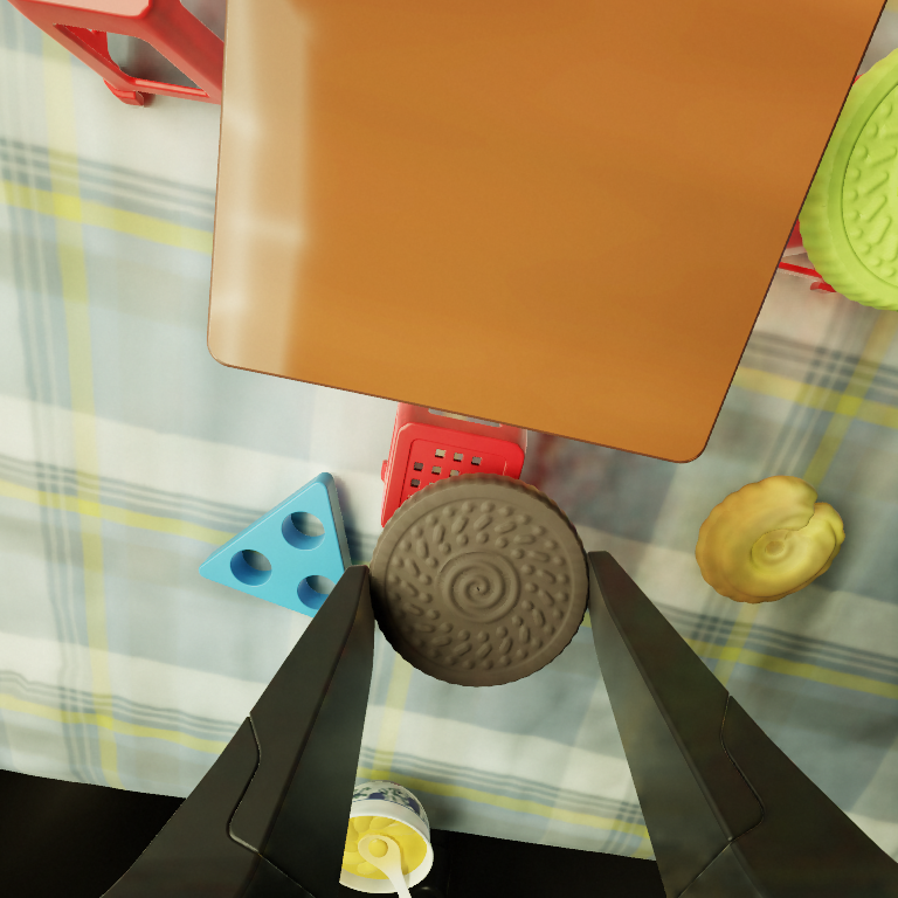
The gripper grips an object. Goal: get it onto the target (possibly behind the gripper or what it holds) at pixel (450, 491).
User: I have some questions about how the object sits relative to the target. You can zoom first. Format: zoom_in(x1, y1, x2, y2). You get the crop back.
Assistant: zoom_in(280, 340, 690, 750)
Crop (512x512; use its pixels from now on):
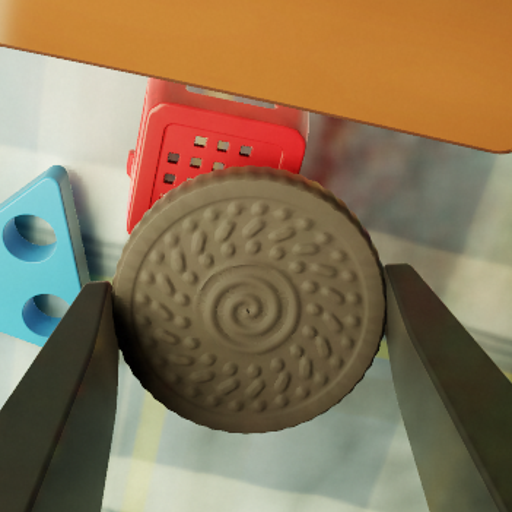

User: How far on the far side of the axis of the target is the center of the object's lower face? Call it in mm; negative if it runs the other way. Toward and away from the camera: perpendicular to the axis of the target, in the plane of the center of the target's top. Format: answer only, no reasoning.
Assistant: 16

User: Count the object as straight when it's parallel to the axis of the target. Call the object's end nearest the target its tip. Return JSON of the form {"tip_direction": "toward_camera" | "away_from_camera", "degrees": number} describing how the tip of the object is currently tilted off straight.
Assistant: {"tip_direction": "away_from_camera", "degrees": 9}

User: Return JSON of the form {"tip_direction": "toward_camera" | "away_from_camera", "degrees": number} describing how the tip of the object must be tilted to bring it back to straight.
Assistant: {"tip_direction": "toward_camera", "degrees": 9}

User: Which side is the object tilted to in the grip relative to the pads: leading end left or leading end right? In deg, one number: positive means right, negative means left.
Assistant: 0

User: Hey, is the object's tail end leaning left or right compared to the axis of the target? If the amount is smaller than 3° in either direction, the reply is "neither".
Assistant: neither

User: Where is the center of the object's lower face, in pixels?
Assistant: [247, 290]

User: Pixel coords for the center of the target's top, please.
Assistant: [213, 189]

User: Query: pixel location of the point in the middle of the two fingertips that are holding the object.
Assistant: [239, 290]

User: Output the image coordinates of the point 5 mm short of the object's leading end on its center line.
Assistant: [247, 302]

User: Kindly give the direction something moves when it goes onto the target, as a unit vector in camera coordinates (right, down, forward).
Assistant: [0.03, -0.33, 0.94]

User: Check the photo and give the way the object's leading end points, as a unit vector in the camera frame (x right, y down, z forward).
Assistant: [0.05, -0.17, 0.98]

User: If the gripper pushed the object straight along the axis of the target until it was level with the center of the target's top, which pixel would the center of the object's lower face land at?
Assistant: [246, 270]
